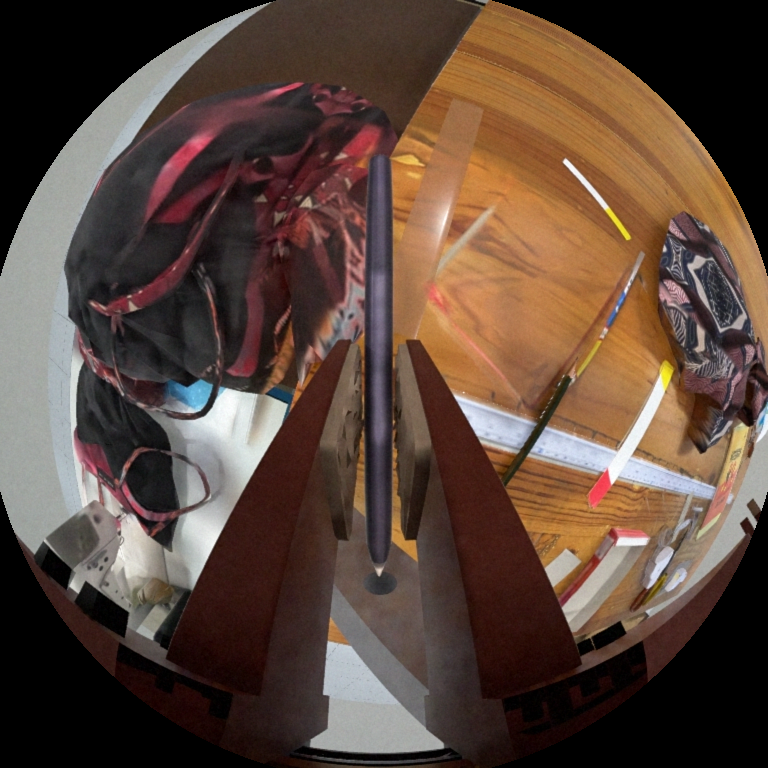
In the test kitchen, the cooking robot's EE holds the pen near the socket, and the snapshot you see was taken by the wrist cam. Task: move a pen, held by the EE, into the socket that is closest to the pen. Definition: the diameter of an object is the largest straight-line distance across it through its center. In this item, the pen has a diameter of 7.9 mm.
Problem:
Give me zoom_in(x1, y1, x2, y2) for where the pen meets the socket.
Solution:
zoom_in(310, 530, 430, 650)
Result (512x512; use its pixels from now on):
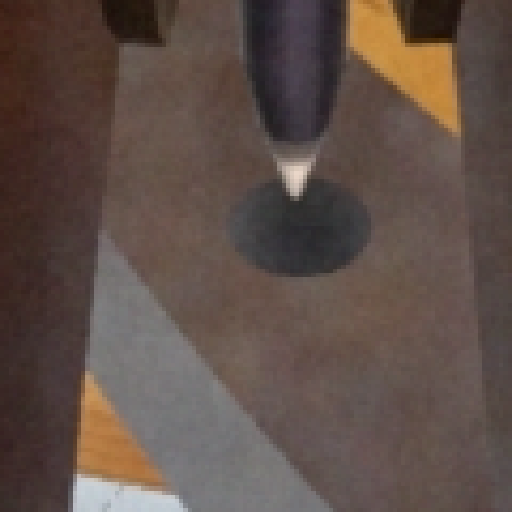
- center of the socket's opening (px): [299, 225]
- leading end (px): [295, 193]
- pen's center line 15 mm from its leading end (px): [294, 64]
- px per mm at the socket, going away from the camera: 8.2
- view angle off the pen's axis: 42 deg
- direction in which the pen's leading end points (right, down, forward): [0.00, 0.99, 0.13]
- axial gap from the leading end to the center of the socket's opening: 7.7 mm
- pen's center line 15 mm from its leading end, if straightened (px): [291, 65]
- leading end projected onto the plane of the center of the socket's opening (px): [296, 249]

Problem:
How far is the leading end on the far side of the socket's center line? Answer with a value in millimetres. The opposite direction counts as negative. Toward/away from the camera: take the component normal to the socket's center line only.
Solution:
-2.8

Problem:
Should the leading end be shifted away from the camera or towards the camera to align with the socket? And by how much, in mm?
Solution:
away, 2.8 mm
